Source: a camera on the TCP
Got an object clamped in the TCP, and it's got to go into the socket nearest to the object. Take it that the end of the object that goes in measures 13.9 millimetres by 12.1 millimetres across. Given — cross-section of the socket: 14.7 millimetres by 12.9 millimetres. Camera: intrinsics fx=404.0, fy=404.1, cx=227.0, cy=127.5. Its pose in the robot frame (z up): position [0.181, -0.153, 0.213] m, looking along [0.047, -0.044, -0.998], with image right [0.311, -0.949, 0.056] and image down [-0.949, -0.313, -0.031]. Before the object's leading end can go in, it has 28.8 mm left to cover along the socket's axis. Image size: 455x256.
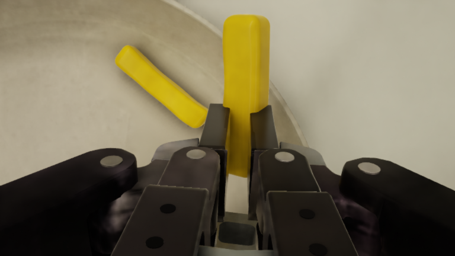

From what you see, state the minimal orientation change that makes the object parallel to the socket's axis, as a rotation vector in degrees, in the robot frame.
[4, -6, -5]

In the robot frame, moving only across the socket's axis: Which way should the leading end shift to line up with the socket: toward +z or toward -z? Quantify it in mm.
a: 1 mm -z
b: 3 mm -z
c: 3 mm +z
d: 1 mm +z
b

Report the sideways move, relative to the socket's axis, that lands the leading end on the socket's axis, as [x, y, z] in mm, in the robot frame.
[1.9, -2.3, -2.8]

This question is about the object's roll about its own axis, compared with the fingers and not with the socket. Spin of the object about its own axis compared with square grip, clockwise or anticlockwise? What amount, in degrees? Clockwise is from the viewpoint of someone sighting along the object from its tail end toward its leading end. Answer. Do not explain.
clockwise, 25°

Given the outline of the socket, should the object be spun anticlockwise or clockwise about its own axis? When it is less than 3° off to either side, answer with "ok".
anticlockwise

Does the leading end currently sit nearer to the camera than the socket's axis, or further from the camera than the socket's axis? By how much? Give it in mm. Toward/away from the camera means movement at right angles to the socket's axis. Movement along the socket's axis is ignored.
nearer, 3 mm

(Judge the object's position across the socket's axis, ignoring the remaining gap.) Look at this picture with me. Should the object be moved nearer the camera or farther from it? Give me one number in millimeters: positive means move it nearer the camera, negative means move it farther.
-3 mm

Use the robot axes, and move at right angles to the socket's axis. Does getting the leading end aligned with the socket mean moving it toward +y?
no

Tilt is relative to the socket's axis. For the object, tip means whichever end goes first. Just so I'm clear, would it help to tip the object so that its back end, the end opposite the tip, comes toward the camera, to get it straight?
Yes

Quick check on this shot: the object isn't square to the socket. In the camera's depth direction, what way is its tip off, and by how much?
Toward the camera, 6°

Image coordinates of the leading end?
x=241, y=173

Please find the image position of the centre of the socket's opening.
x=237, y=233

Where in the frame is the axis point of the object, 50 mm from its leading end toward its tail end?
x=247, y=27

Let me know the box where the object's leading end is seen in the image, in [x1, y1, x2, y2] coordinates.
[222, 166, 260, 181]

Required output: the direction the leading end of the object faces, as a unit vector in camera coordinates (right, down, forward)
[-0.02, 0.95, 0.31]

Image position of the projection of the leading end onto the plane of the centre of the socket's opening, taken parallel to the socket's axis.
x=230, y=238

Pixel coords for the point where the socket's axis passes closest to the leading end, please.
x=248, y=169
